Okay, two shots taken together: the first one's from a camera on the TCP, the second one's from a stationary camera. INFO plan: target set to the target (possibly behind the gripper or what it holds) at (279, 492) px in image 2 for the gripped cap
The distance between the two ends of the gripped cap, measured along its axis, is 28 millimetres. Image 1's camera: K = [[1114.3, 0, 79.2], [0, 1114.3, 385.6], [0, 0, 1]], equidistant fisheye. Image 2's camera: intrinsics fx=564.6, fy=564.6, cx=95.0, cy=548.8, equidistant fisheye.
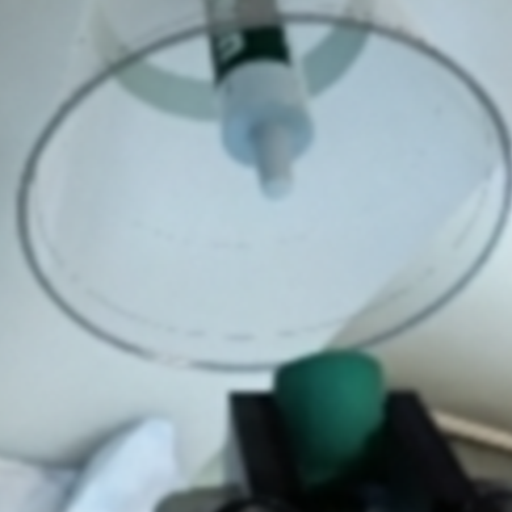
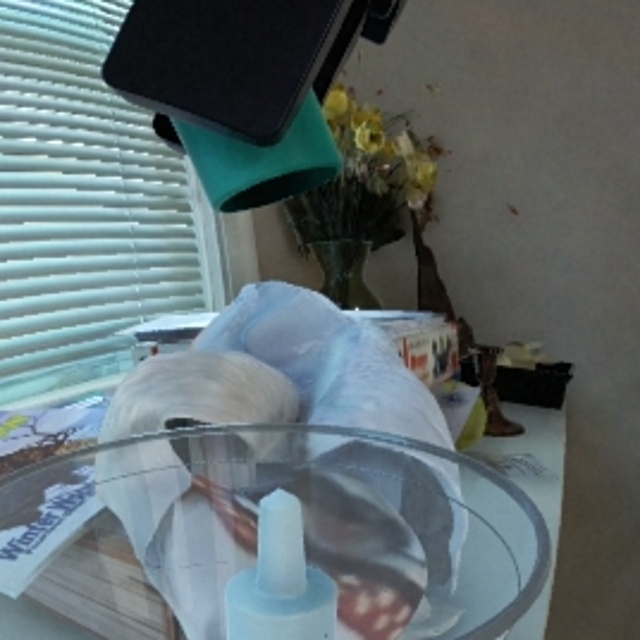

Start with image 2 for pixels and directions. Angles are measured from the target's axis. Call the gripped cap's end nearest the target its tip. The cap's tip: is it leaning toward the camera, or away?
toward

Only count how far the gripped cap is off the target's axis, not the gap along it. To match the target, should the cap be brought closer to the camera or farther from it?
Farther

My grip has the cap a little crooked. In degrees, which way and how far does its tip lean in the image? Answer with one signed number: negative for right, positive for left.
-12.8°

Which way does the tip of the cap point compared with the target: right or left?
Right

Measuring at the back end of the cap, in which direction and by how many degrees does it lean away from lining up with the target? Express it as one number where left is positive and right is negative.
+12.8°

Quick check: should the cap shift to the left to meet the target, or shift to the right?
It should shift to the left.
